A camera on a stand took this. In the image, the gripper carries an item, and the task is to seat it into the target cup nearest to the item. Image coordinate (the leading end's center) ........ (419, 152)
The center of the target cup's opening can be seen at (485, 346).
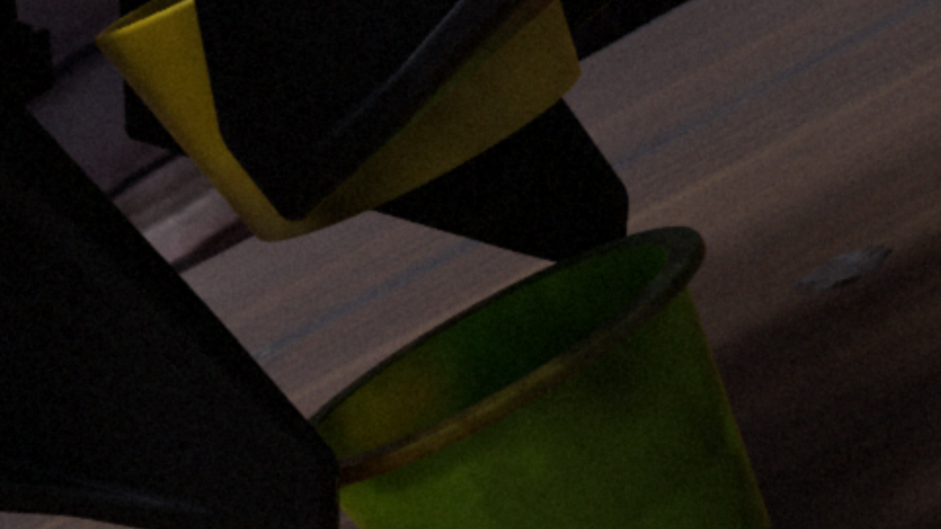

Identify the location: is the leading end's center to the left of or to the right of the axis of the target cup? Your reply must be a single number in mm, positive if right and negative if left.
5
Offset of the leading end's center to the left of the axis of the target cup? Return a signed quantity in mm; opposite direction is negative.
-5
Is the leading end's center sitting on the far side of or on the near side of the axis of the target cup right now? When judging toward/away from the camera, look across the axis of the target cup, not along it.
far side
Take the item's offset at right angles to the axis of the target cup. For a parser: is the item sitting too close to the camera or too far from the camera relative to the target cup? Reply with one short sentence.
It is too far from the camera.
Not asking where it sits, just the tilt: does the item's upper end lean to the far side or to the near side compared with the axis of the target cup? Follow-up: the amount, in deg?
near side, 3°
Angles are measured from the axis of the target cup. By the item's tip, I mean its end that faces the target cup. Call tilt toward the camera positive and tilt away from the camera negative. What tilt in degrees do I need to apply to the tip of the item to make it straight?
+3°
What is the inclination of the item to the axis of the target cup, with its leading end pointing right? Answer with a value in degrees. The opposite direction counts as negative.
-1
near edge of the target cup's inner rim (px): (505, 385)
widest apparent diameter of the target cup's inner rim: 410 px
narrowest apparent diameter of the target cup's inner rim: 80 px
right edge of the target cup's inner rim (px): (662, 246)
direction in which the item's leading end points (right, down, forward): [0.43, 0.84, 0.34]
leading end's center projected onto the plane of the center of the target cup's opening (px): (513, 316)
